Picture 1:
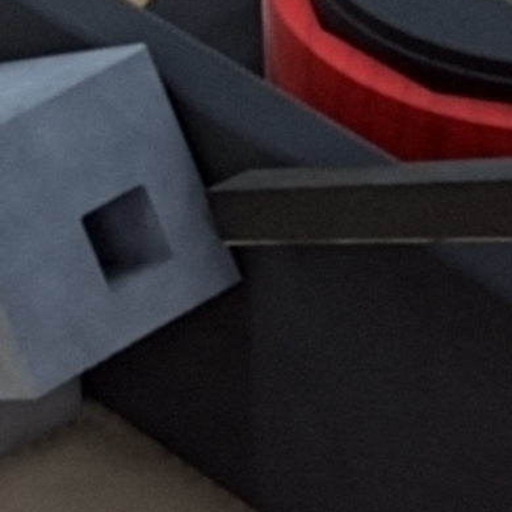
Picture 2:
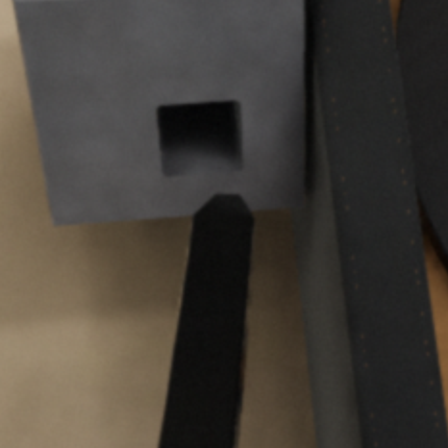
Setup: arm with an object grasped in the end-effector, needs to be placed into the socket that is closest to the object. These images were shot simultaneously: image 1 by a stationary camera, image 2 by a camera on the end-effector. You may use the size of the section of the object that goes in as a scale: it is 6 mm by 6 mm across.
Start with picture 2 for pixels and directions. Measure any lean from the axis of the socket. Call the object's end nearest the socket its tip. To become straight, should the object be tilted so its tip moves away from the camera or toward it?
It should be tilted so its tip moves toward the camera.
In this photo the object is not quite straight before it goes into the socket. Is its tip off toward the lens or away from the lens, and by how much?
Away from the lens, 2°
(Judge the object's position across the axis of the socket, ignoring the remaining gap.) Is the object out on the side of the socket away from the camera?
No
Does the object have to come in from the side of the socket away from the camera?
No
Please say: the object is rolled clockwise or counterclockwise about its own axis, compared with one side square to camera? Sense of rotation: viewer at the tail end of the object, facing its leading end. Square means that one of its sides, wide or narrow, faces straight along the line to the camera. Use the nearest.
Counterclockwise
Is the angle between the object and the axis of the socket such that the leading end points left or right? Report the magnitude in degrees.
8° right
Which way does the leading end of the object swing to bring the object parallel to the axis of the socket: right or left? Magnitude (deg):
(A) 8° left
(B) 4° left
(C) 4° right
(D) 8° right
A
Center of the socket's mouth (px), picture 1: (127, 238)
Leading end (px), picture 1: (212, 207)
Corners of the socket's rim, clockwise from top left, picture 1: (78, 217), (143, 181), (175, 258), (111, 295)
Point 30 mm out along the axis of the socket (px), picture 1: (286, 225)
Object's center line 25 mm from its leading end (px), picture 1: (319, 204)
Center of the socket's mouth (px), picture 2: (200, 139)
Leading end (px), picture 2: (227, 204)
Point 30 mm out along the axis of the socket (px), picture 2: (222, 314)
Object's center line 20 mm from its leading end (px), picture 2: (213, 330)
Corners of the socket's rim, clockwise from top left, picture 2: (155, 105), (240, 99), (243, 170), (162, 177)
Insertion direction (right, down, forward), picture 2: [-0.13, -0.70, 0.71]
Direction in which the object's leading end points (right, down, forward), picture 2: [0.02, -0.68, 0.73]
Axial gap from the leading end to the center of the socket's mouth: 15.3 mm
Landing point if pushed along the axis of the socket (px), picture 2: (216, 122)
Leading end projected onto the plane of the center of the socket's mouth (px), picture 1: (133, 214)
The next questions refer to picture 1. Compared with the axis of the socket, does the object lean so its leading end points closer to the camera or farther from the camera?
Farther
